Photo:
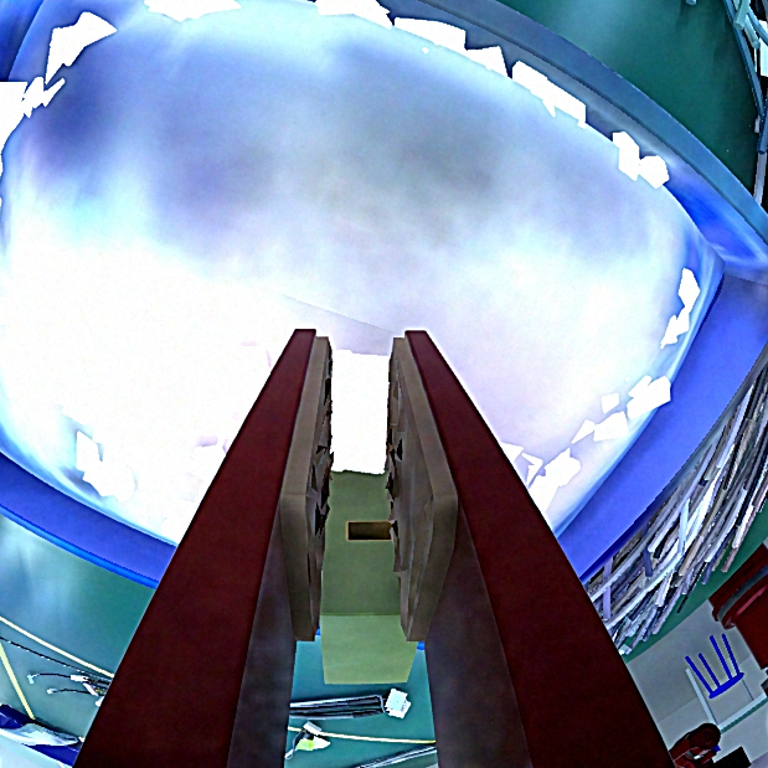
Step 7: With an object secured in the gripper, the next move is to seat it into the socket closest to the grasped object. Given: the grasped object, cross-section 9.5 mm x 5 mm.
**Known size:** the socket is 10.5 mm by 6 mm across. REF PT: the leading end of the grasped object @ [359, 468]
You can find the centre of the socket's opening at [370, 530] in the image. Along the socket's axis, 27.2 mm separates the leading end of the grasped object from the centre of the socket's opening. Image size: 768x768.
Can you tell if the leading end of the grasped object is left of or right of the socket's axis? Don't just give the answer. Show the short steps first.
Leading end at [359, 468], socket at [370, 530]
Gap along the axis ≈ 27.2 mm
Pushed straight in, it lands at [356, 563]
Its miss has a component of 12.9 px left
Scale that way ≈ 4.51 px/mm
Offset = 12.9 / 4.51 = 2.9 mm
Answer: left
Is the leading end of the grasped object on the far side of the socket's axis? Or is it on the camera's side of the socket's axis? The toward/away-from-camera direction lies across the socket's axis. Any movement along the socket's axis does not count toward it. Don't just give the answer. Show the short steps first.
Leading end at [359, 468], socket at [370, 530]
Gap along the axis ≈ 27.2 mm
Pushed straight in, it lands at [356, 563]
Its miss has a component of 33.6 px towards the camera
Scale that way ≈ 3.29 px/mm
Offset = 33.6 / 3.29 = 10.2 mm
Answer: camera's side
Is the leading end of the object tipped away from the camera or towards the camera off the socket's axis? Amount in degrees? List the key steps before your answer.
If it were straight, the object would be seen about 51° from end-on
It's seen about 63° from end-on
Its back end leans 63 - 51 = 12° away from the camera, so its leading end points towards the camera
Answer: towards, 12°
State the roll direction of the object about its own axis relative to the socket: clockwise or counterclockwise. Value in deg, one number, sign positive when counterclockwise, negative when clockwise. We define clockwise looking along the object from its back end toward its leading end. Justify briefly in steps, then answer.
Across its leading end, its midline runs from [333, 464] to [385, 471]
Matched to the socket, that would run from [332, 467] to [386, 468]
So it's rolled about 17° clockwise
Answer: -17
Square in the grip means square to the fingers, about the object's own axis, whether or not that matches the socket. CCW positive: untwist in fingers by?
+16°
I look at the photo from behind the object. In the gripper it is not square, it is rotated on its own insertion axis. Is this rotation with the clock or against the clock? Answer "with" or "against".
with
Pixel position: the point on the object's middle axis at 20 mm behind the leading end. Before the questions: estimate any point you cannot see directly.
[362, 357]
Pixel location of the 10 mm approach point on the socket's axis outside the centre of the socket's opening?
[372, 500]
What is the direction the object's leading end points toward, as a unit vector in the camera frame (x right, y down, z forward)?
[-0.01, 0.98, 0.18]
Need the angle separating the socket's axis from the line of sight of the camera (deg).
43°
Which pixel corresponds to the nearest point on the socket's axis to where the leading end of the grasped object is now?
[375, 436]
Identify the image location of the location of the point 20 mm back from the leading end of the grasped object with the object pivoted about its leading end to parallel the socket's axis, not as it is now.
[361, 366]
